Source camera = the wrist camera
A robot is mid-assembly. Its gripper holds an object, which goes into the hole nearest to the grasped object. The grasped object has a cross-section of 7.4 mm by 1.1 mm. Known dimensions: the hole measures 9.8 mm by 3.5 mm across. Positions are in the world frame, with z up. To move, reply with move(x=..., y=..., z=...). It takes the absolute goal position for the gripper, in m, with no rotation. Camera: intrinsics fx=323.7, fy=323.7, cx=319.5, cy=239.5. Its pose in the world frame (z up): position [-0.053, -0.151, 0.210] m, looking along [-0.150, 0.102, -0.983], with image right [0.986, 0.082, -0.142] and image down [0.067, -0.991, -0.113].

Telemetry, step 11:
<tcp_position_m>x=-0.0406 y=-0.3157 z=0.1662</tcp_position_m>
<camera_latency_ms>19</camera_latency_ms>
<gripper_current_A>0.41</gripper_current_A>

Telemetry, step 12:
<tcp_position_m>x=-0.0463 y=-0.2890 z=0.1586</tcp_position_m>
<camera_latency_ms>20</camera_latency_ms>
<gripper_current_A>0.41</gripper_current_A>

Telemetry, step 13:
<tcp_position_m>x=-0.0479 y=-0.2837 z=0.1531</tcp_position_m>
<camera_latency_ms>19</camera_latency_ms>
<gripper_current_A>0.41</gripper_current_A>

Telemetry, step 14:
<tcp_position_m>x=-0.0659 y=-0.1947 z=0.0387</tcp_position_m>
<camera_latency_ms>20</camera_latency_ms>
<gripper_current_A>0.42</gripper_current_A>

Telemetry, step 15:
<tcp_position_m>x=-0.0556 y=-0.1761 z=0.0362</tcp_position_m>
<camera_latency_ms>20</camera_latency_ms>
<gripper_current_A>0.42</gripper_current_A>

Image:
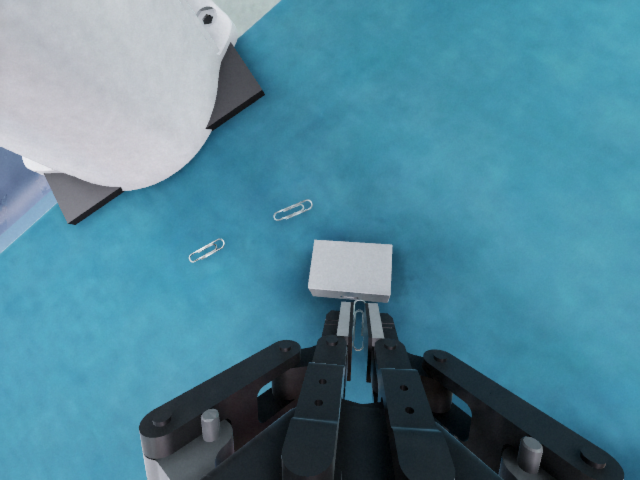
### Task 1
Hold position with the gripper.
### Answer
move(x=-0.0556, y=-0.1761, z=0.0362)
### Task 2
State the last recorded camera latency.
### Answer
20 ms
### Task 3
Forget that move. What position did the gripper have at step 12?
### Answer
x=-0.0463 y=-0.2890 z=0.1586
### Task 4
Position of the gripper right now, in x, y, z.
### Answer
x=-0.0556 y=-0.1761 z=0.0362
